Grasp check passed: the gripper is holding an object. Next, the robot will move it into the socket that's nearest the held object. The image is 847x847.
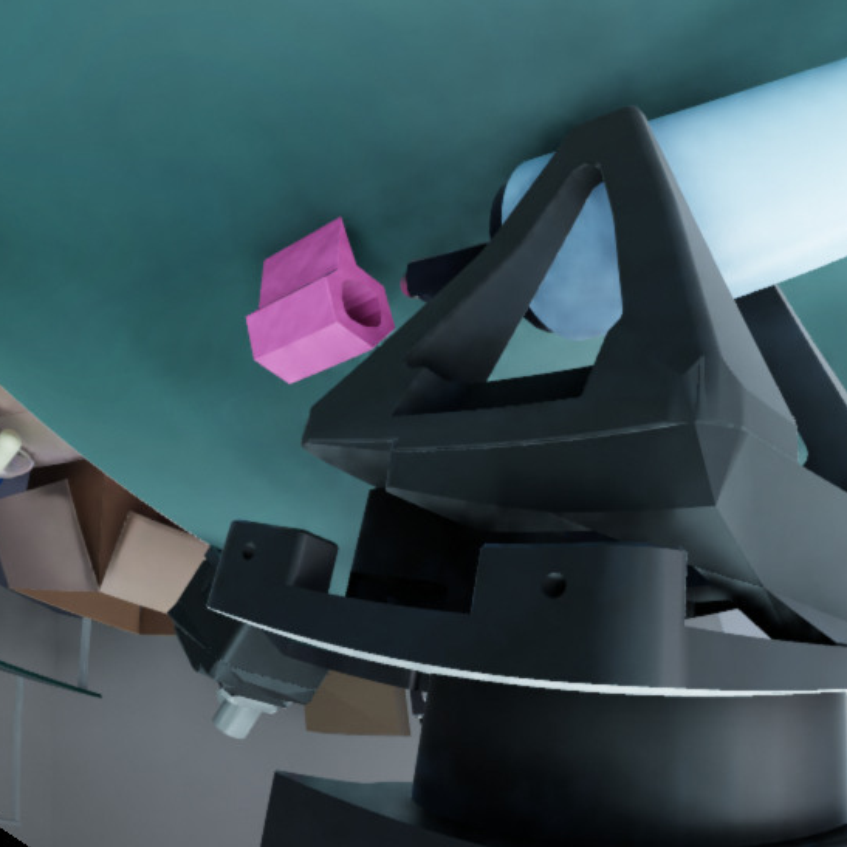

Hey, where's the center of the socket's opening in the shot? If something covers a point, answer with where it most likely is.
[361, 303]

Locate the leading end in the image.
[404, 286]

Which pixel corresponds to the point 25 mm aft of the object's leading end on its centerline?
[486, 268]

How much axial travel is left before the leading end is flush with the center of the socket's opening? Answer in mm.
6 mm

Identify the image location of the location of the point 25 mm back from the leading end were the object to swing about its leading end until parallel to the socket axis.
[483, 246]

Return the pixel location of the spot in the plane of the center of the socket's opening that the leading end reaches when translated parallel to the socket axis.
[385, 296]

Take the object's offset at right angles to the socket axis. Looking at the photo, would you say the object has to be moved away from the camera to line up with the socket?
No

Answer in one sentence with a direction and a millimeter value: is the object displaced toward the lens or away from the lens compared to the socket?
It is displaced 10 mm away from the lens.

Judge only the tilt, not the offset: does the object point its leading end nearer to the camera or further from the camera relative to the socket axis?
further

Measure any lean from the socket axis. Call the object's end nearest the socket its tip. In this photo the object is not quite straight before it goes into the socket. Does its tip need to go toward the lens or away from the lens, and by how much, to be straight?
Toward the lens, 7°
